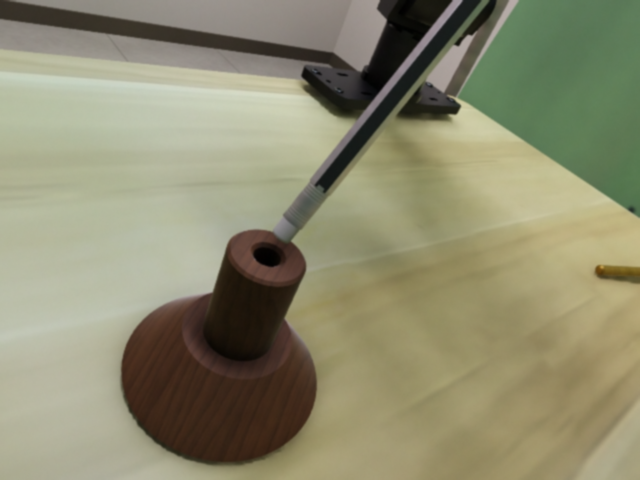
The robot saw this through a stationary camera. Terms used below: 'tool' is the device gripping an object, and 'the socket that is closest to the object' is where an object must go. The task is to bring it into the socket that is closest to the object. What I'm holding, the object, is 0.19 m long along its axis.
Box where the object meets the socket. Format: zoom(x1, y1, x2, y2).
zoom(210, 160, 350, 300)
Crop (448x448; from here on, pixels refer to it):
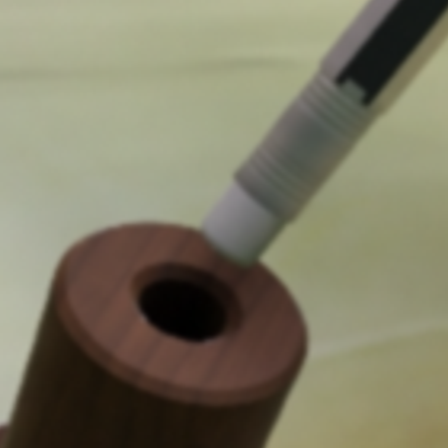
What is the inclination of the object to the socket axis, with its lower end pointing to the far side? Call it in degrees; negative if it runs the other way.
-22
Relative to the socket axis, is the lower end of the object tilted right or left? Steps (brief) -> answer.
Lower end at (222, 249)
20 mm back along its center line: (351, 89)
If it were straight, that would be at (287, 82)
The difference has a component of 64.0 px right
At about 10.84 px/mm, that's 64.0 / 10.84 = 5.9 mm
Its back end leans asin(5.9 / 20) = 17° that way, so its lower end points left
Answer: left
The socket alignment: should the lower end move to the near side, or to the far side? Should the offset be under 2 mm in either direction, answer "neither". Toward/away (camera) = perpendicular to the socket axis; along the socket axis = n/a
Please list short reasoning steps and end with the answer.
Lower end at (222, 249), socket at (186, 301)
Gap along the axis ≈ 5.6 mm
Pushed straight in, it lands at (205, 291)
Its miss has a component of 15.8 px to the far side
Scale that way ≈ 6.31 px/mm
Offset = 15.8 / 6.31 = 2.5 mm
Answer: near side
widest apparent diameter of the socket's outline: 105 px
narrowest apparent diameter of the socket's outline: 65 px
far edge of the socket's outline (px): (198, 271)
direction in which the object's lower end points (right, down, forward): [-0.63, 0.76, 0.18]
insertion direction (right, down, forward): [-0.34, 0.75, 0.57]
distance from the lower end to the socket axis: 2.9 mm
